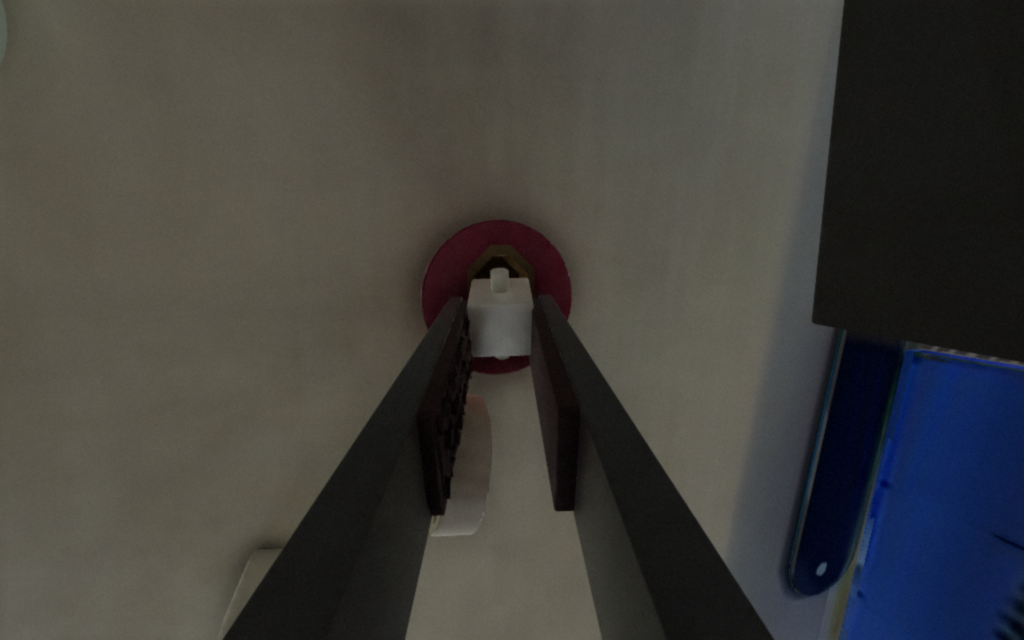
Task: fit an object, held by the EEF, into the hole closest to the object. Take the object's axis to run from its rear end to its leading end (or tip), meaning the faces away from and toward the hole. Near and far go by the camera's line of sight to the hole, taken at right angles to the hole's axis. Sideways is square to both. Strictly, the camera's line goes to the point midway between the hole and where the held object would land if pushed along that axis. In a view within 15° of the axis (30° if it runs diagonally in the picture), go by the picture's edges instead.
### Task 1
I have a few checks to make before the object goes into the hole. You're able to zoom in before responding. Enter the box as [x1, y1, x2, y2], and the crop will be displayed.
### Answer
[400, 190, 570, 360]
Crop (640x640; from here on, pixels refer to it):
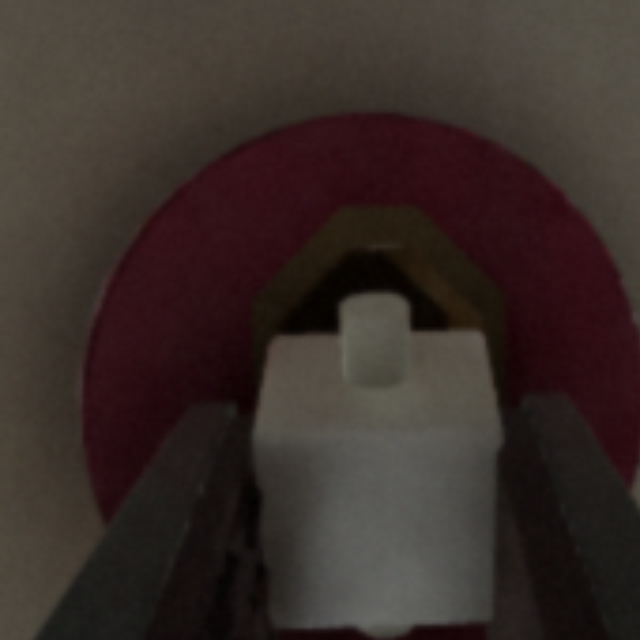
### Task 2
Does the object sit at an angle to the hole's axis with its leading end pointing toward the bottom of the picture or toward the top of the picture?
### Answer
Up
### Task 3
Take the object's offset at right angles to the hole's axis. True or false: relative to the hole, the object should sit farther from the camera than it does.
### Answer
True
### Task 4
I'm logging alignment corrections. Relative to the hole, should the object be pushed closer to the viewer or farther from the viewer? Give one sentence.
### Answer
It should be pushed farther from the viewer.
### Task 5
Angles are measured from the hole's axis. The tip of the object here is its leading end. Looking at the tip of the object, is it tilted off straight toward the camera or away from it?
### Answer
Away
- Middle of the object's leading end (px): (380,423)
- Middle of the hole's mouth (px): (384,415)
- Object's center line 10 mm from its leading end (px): (380,483)
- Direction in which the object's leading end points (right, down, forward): [-0.03, -0.51, 0.86]
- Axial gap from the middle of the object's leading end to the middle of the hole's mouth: 6.9 mm
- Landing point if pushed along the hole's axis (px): (360,414)
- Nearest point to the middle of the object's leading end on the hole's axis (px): (405,423)
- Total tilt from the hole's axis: 25°
